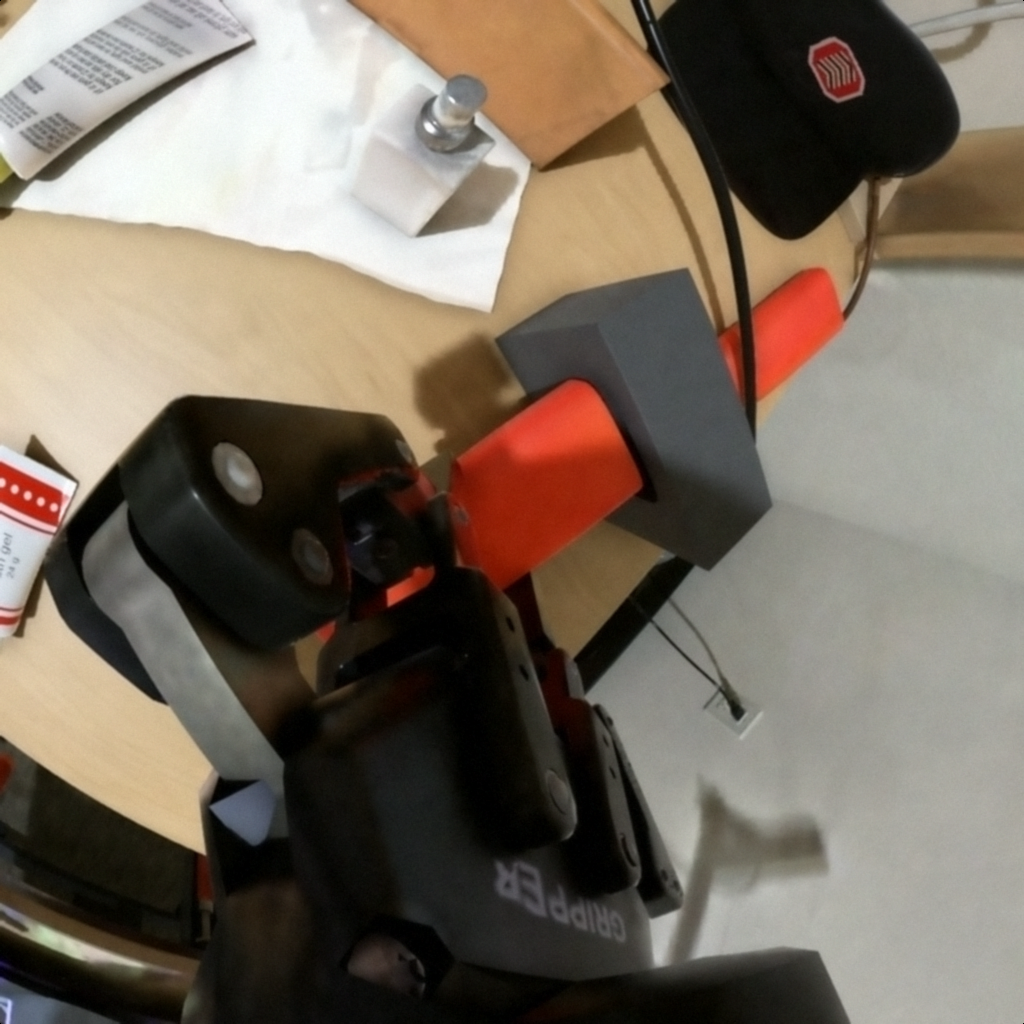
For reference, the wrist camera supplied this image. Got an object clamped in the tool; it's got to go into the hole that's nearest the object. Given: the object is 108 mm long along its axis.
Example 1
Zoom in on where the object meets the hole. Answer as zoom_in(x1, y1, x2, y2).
zoom_in(330, 250, 800, 720)
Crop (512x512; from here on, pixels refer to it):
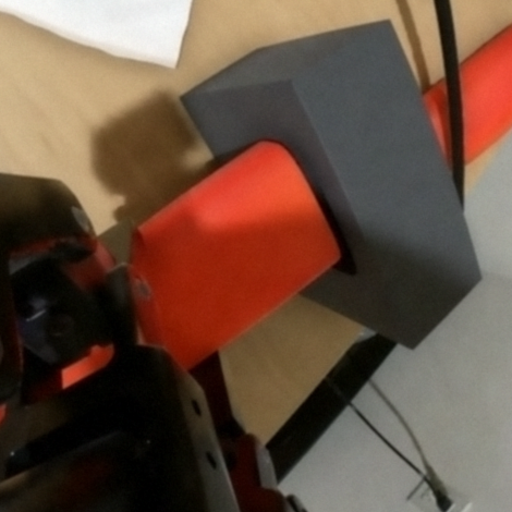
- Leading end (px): (301, 200)
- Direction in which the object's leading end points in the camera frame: [0.80, -0.59, 0.11]
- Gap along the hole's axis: 3 mm
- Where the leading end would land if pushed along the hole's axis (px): (308, 195)
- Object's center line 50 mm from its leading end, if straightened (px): (164, 307)
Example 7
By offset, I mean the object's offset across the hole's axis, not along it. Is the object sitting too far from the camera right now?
No
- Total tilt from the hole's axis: 4 degrees
